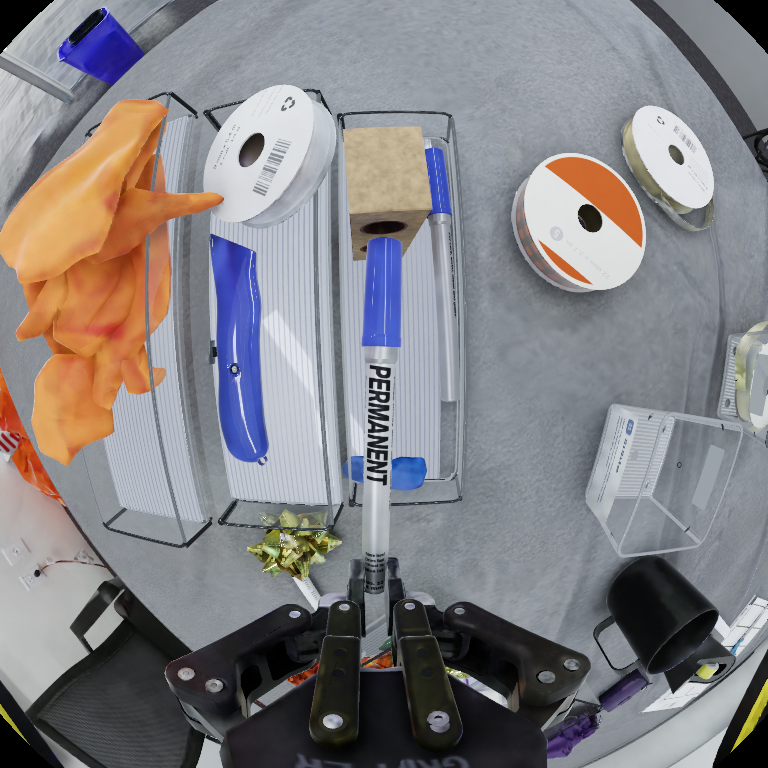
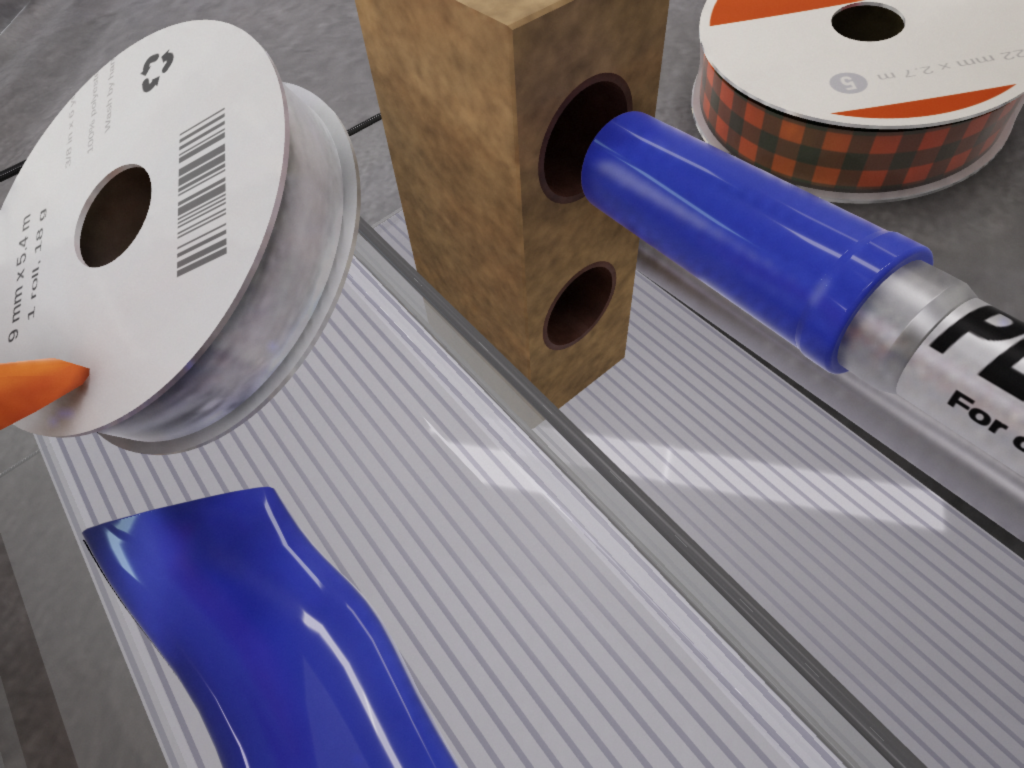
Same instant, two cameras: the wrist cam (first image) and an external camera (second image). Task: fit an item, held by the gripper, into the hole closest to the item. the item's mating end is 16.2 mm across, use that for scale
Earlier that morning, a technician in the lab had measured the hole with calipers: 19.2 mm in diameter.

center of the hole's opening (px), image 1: (383, 228)
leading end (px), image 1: (384, 242)
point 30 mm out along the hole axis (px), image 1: (389, 292)
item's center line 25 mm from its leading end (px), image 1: (382, 296)
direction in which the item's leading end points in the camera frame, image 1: [0.03, -1.00, -0.05]
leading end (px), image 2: (618, 160)
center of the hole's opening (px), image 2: (586, 141)
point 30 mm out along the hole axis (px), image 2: (737, 227)
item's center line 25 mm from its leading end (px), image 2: (737, 230)
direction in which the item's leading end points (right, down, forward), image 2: [-0.55, -0.58, 0.60]
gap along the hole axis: 7 mm
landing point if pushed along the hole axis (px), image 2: (585, 141)
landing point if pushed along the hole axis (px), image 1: (383, 228)
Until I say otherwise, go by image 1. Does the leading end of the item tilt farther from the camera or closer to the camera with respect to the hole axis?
farther
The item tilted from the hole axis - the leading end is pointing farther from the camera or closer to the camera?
farther
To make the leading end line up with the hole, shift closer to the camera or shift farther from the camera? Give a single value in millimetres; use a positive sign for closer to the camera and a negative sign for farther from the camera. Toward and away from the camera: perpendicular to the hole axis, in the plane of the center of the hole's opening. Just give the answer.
0
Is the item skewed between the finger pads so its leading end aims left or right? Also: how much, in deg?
0.3 deg right
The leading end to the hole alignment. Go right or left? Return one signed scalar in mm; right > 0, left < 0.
0
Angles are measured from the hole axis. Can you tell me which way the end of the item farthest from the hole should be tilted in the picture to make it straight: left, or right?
Right
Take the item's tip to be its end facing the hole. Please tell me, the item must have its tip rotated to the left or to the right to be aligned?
To the left.
